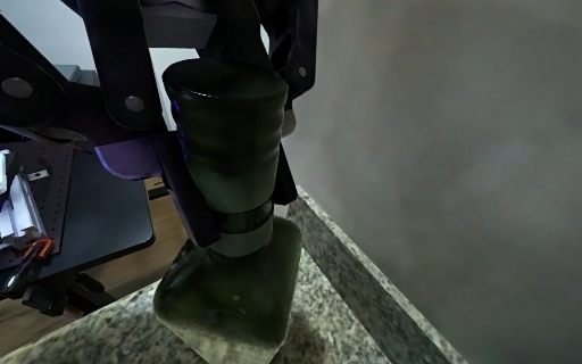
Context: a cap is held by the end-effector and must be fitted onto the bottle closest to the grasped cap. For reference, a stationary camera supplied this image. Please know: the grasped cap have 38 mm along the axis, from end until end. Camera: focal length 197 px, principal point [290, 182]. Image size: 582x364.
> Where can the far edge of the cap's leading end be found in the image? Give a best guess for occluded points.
[234, 156]
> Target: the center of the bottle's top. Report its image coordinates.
[237, 185]
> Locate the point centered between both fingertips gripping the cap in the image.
[247, 218]
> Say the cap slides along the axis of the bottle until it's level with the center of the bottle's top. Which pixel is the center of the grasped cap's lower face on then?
[235, 182]
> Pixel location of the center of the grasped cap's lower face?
[235, 181]
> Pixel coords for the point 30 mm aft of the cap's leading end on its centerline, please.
[231, 105]
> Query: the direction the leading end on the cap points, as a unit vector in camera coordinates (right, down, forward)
[-0.16, 0.71, 0.68]
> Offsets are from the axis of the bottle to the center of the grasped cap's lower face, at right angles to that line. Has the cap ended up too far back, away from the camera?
Yes
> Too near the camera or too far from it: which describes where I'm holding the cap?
Too far from it.
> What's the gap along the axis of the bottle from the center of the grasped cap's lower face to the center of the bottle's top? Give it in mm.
0.7 mm
